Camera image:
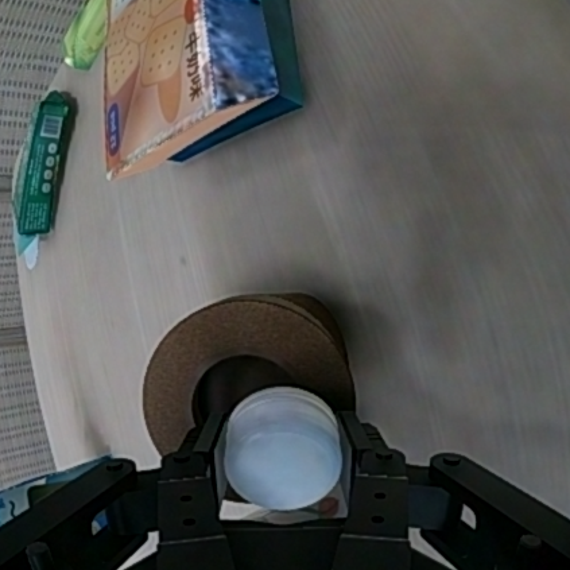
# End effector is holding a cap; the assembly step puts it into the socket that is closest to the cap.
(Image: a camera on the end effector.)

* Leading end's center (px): x=282, y=435
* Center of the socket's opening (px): x=246, y=410
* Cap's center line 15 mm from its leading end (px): x=283, y=460
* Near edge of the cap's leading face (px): x=292, y=386
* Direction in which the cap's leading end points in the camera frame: [-0.01, -0.44, 0.90]
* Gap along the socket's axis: 8.9 mm
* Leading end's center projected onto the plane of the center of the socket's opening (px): x=282, y=426
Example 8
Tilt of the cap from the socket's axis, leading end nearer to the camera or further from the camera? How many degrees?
Nearer, 13°
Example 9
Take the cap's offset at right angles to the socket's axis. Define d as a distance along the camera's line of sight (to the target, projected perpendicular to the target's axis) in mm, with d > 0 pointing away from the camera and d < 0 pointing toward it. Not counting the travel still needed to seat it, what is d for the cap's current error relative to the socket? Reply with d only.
4.5
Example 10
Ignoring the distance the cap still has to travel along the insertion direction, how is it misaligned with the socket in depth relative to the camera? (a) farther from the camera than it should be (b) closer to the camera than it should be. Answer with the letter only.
a
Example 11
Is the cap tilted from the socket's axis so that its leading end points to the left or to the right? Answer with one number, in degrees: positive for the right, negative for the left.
-3
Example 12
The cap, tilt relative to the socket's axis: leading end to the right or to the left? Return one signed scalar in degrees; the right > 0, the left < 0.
-3
